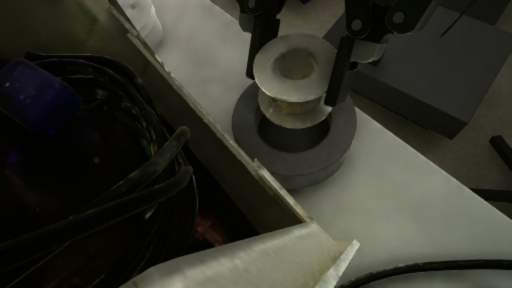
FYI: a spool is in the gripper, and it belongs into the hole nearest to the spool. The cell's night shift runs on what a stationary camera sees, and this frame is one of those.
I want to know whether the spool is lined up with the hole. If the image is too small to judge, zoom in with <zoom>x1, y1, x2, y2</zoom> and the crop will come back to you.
<zoom>200, 10, 370, 180</zoom>
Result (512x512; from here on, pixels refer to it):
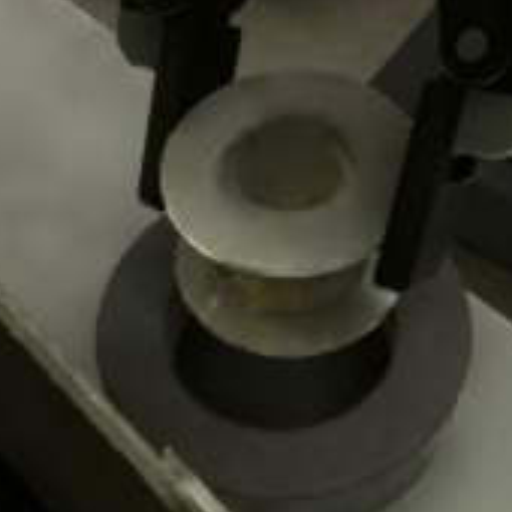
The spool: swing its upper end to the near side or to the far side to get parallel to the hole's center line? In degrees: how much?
near side, 2°
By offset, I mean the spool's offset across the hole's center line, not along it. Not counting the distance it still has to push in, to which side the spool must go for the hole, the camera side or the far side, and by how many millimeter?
To the camera side, 14 mm.
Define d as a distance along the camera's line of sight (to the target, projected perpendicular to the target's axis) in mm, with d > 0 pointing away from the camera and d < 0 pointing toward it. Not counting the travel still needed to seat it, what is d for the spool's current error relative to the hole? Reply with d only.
14
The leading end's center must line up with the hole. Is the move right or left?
left
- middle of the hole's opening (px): (278, 323)
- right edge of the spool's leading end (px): (406, 254)
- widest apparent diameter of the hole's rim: 236 px
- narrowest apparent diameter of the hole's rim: 202 px
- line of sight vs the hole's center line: 30°
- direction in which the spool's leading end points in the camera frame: [0.11, 0.46, 0.88]
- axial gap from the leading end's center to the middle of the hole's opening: 0.005 m
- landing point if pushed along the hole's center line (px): (289, 270)
